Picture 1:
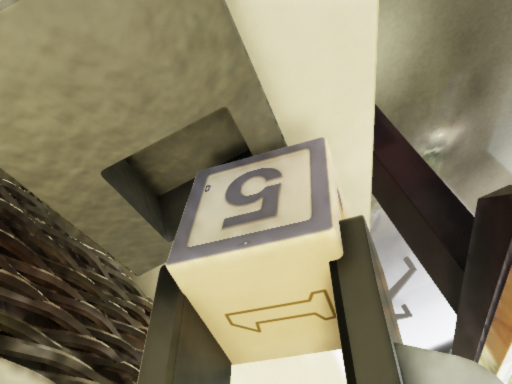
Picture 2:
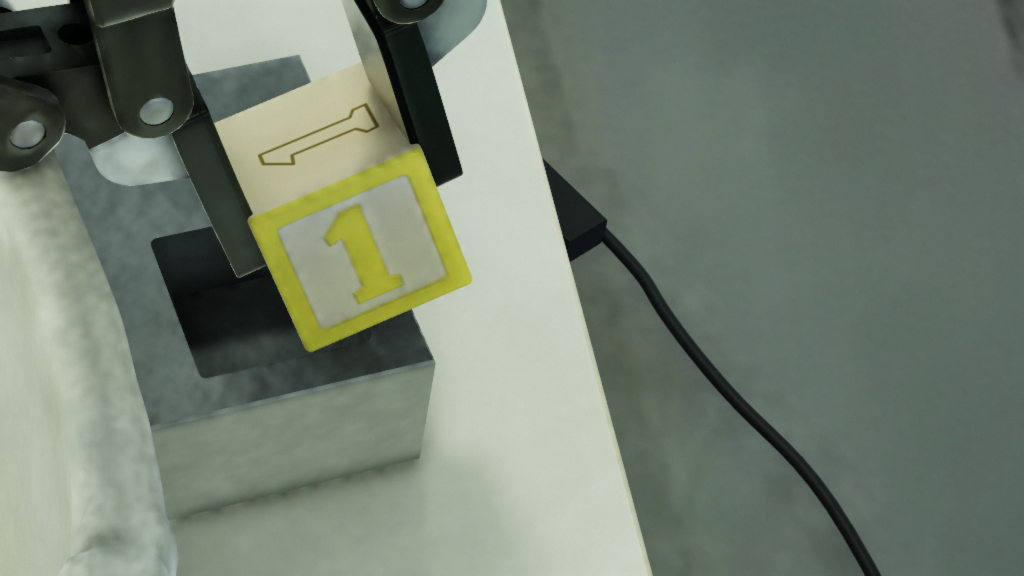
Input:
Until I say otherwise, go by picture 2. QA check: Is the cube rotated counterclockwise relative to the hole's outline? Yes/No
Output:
No
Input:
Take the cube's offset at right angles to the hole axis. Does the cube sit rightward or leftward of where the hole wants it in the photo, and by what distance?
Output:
Rightward, 18.1 mm
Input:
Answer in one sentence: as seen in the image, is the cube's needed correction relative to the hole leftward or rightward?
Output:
Its needed correction is leftward.
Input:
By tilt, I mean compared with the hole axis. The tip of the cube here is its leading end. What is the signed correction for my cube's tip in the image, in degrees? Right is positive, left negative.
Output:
-23°
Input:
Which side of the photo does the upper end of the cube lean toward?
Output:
The left.
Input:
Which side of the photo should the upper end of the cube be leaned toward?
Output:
The right.
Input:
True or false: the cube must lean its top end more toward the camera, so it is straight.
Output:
True
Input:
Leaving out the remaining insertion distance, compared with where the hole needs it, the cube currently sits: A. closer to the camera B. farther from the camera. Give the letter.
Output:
A
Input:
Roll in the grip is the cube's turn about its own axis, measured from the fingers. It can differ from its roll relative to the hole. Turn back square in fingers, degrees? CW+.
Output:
-2°
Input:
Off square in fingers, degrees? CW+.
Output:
+2°
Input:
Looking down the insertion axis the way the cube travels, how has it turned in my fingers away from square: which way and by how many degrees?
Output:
Clockwise, 2 degrees
